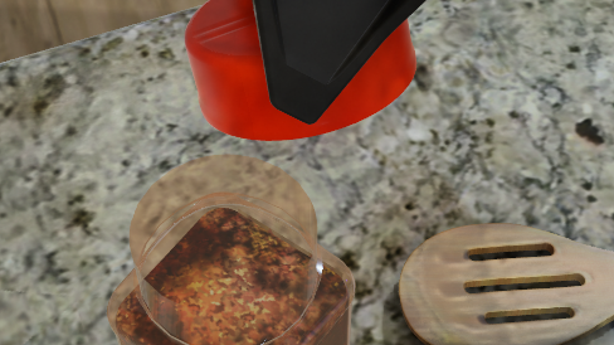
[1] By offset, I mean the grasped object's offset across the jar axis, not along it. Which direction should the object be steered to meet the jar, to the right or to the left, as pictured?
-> It should be steered to the left.
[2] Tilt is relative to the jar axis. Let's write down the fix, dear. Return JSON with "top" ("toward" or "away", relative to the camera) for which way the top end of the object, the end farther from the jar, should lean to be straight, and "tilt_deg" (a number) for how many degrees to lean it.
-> {"top": "toward", "tilt_deg": 22}
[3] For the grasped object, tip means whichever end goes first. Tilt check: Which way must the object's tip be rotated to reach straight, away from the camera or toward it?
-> The tip must be rotated 22° away from the camera.
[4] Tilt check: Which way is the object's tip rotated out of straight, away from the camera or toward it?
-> The tip is rotated 22° toward the camera.
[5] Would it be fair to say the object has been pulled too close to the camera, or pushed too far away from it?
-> pushed
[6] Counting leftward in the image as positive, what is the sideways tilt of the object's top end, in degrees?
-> 9°
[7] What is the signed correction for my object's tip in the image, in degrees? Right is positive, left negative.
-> -9°
